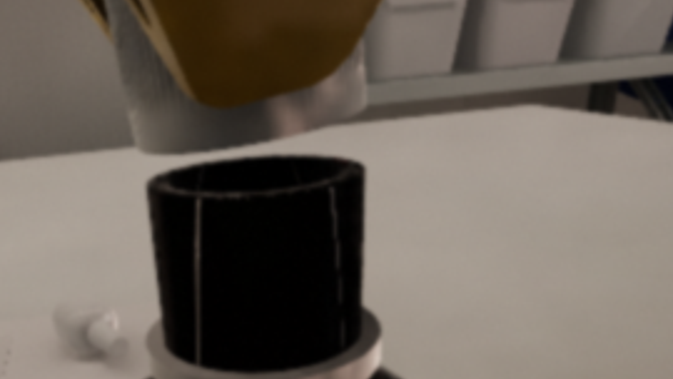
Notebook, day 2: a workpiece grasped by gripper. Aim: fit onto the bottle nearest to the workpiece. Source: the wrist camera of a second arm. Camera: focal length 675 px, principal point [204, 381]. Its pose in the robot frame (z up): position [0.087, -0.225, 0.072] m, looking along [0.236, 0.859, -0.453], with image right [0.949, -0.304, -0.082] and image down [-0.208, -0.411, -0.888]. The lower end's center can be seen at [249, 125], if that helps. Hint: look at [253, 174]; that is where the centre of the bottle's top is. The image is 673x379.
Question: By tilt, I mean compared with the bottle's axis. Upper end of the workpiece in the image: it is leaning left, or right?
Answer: left
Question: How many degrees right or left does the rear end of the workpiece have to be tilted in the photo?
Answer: 6° right.
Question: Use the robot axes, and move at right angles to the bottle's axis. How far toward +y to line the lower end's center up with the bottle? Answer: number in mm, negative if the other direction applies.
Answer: -10.7
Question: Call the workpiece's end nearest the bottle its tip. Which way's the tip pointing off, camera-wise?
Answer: Away from the camera.
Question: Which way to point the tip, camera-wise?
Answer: Toward the camera.
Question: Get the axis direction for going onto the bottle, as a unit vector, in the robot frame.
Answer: [0.00, 0.00, -1.00]
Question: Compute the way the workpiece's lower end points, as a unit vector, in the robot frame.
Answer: [0.10, -0.01, -0.99]
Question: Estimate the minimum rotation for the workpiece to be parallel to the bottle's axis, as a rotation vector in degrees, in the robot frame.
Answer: [1, 6, 0]
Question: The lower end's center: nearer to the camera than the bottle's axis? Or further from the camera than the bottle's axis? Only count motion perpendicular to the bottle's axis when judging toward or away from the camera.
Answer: further
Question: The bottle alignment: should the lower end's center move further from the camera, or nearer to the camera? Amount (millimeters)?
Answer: nearer, 11.3 mm
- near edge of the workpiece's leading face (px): [250, 145]
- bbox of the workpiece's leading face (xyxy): [136, 99, 366, 155]
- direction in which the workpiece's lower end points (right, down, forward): [0.18, 0.86, 0.47]
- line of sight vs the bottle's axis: 80°
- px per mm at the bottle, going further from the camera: 1.7
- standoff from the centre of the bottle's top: 3.6 mm
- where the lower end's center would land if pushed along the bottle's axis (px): [250, 157]
